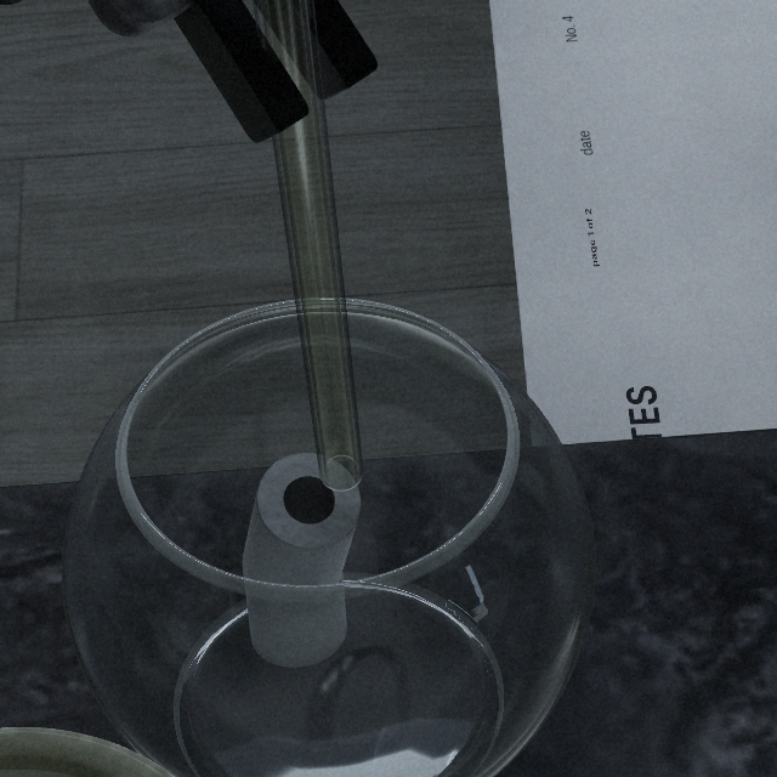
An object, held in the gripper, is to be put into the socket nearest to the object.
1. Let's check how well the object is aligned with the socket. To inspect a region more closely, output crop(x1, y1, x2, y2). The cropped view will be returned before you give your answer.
crop(240, 380, 410, 550)
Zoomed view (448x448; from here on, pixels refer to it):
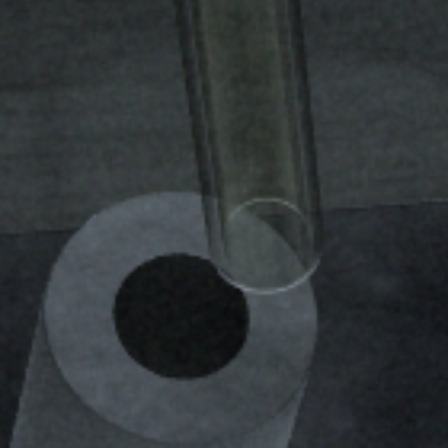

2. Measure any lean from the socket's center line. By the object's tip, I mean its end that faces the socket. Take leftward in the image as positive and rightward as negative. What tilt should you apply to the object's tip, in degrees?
9°

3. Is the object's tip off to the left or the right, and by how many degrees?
The right, 9°

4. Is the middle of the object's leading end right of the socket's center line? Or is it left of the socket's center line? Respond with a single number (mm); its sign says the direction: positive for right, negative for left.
5.5

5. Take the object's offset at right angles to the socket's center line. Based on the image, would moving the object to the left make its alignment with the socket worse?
No

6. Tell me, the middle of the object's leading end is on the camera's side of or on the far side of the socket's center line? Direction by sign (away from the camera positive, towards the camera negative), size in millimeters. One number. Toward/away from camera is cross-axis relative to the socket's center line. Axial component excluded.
5.1

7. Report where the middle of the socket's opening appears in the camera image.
(181, 316)

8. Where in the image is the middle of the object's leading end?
(266, 241)

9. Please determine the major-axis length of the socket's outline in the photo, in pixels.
137

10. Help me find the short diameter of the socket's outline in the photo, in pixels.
124

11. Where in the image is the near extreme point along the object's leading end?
(252, 293)

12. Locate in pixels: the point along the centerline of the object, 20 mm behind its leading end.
(254, 144)

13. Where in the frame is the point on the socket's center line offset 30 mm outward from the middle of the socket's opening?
(218, 176)

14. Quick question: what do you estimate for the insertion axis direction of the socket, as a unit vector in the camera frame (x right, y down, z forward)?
[-0.13, 0.43, 0.89]

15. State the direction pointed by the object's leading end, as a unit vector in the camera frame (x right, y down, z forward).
[0.04, 0.44, 0.90]

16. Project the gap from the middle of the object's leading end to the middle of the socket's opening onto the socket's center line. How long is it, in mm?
8.9 mm

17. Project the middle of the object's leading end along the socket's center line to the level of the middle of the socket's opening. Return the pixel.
(255, 282)

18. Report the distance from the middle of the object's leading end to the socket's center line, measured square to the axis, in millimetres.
7.5
